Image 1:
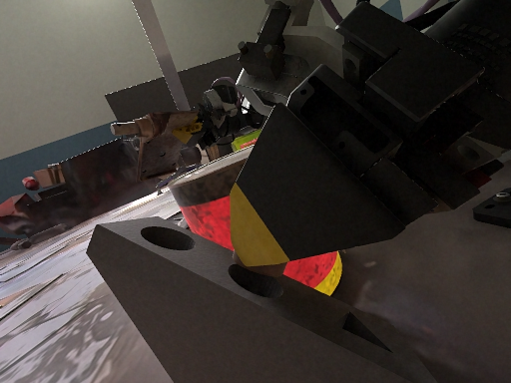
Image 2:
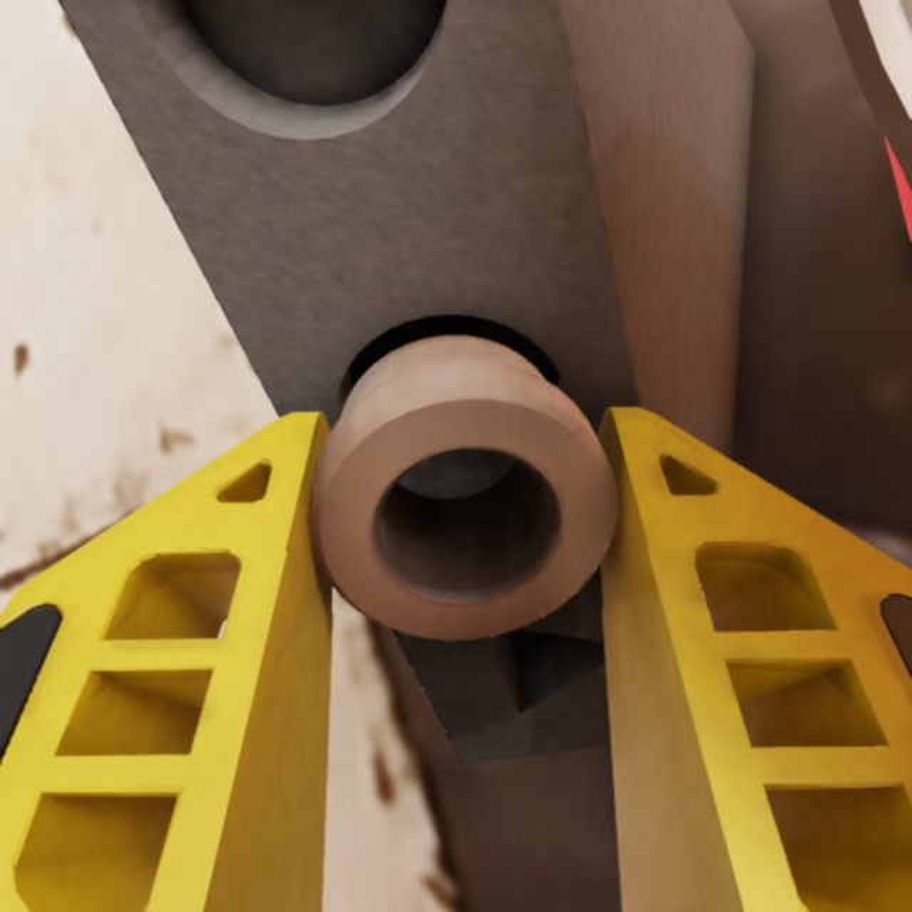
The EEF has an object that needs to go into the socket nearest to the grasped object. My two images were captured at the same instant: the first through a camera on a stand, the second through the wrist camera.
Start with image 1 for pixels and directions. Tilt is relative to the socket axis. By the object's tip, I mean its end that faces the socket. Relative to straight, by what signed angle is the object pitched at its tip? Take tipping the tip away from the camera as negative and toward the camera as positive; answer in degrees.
+9°

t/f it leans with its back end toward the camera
false

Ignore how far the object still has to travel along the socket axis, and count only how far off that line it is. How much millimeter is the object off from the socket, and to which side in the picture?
1.8 mm to the left

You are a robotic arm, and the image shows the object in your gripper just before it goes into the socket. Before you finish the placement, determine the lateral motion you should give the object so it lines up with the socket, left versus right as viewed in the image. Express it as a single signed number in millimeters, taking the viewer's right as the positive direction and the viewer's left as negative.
+1.8 mm

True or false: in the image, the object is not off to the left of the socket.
False

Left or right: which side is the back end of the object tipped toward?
Left
